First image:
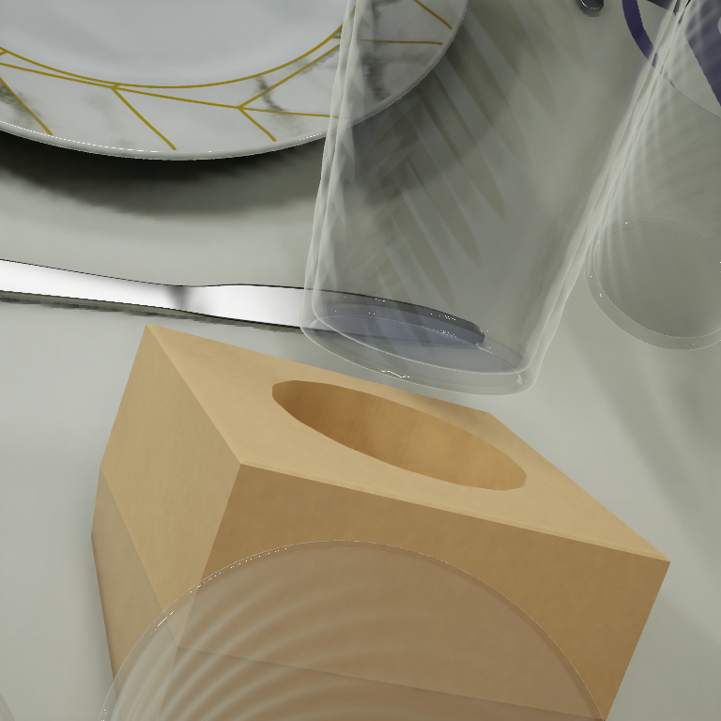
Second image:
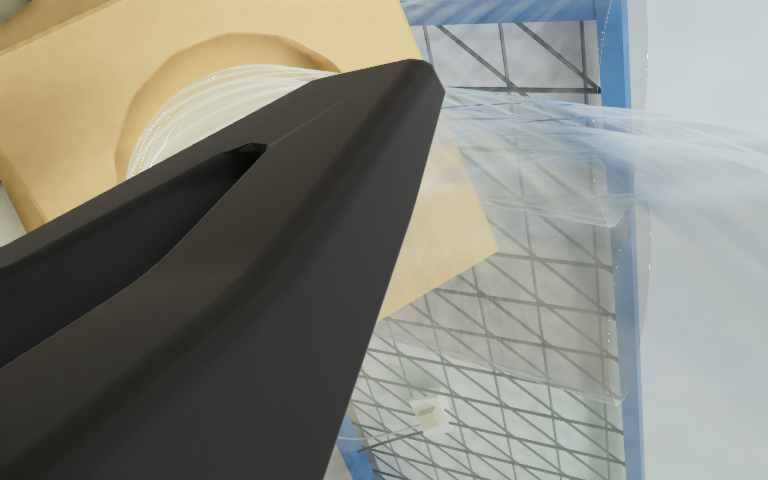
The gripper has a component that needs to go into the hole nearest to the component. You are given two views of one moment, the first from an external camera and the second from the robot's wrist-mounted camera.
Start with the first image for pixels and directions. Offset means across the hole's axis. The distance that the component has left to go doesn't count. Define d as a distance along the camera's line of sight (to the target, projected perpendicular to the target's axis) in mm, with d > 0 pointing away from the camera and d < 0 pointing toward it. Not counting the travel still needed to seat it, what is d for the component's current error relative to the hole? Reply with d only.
2
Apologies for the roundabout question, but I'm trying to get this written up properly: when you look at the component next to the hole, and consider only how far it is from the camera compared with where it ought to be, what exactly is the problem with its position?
It's too far from the camera
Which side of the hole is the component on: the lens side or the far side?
the far side
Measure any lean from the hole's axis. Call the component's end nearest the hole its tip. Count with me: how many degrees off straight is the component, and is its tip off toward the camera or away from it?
4 degrees, away from the camera.
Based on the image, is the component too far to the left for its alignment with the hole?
Yes
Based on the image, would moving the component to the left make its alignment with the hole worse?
Yes
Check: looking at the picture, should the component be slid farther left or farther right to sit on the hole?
Farther right
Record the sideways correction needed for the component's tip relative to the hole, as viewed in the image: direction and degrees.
Left, 5°
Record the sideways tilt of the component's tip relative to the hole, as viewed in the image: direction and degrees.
Right, 5°
